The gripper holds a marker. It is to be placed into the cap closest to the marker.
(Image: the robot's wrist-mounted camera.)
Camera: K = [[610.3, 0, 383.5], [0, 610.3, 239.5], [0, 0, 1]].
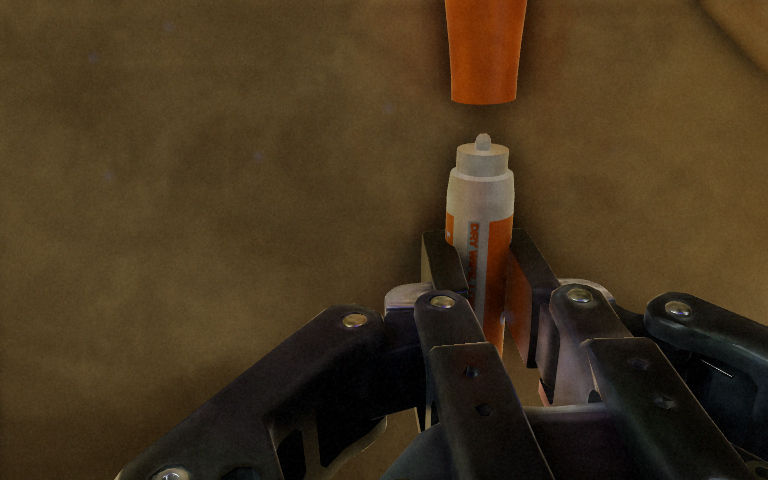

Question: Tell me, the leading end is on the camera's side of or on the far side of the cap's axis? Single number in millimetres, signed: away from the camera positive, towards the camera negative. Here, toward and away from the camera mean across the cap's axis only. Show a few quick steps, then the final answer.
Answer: Leading end at (483,133), cap at (483,98)
Gap along the axis ≈ 8.3 mm
Pushed straight in, it lands at (484,99)
Its miss has a component of 1.3 px towards the camera
Scale that way ≈ 0.82 px/mm
Offset = 1.3 / 0.82 = 1.6 mm
So: -1.6
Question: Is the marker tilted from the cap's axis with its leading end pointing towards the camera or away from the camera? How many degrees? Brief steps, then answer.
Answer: Leading end at (483,133)
30 mm back along its center line: (477,245)
If it were straight, that would be at (480,244)
The difference has a component of 0.7 px towards the camera
At about 1.56 px/mm, that's 0.7 / 1.56 = 0.4 mm
Its rear end leans asin(0.4 / 30) = 1° that way, so its leading end points away from the camera
So: away, 1°
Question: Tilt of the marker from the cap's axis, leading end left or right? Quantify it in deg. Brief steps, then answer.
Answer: Leading end at (483,133)
30 mm back along its center line: (477,245)
If it were straight, that would be at (480,244)
The difference has a component of 3.5 px left
At about 3.82 px/mm, that's 3.5 / 3.82 = 0.9 mm
Its rear end leans asin(0.9 / 30) = 2° that way, so its leading end points right
So: right, 2°
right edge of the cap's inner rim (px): (512,97)
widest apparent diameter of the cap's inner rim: 58 px
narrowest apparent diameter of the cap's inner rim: 11 px
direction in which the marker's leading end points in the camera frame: [-0.01, -0.92, -0.40]
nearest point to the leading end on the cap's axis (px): (482,131)
